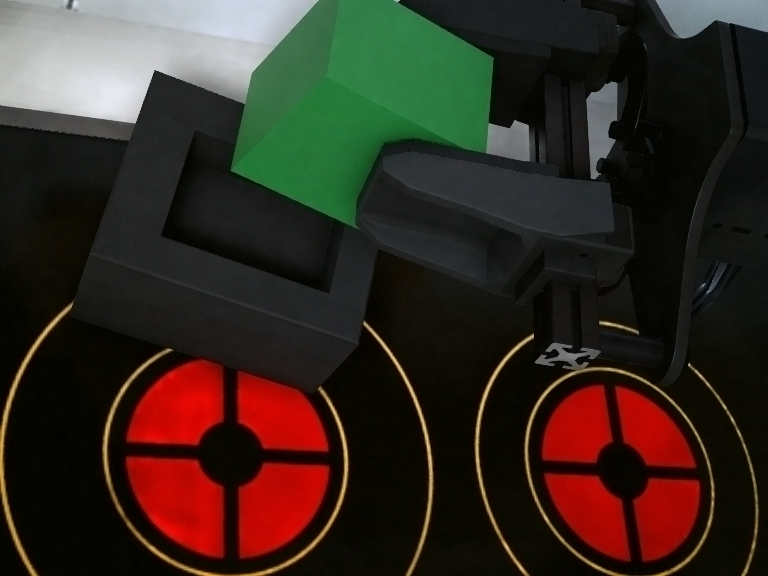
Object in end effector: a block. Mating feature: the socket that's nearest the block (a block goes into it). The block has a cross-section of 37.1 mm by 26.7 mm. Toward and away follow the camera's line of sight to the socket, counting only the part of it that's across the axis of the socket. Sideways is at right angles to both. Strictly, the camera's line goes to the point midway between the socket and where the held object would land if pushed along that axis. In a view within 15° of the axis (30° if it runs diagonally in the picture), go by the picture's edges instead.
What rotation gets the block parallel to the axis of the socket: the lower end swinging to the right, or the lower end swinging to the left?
right
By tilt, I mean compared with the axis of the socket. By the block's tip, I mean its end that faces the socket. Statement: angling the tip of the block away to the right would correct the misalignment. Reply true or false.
true
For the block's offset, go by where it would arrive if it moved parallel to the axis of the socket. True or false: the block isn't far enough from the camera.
False
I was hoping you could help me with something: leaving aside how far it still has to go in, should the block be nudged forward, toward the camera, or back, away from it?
forward
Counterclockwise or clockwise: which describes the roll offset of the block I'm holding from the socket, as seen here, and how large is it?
Counterclockwise, 3°.
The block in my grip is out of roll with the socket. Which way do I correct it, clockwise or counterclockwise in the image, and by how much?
Clockwise, by 3°.
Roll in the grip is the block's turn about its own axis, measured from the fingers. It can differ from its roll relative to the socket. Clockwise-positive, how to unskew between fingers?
-4°
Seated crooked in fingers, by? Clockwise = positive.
+4°
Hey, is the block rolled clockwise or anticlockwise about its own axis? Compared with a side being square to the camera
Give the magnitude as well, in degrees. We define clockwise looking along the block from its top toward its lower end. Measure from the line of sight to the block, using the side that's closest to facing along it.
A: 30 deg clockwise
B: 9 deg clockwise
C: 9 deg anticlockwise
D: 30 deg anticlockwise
D
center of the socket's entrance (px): x=261, y=210
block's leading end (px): x=315, y=156
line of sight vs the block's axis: 43 deg
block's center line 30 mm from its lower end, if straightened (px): x=361, y=79
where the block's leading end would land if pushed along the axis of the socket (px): x=284, y=206
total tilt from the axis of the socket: 13 deg
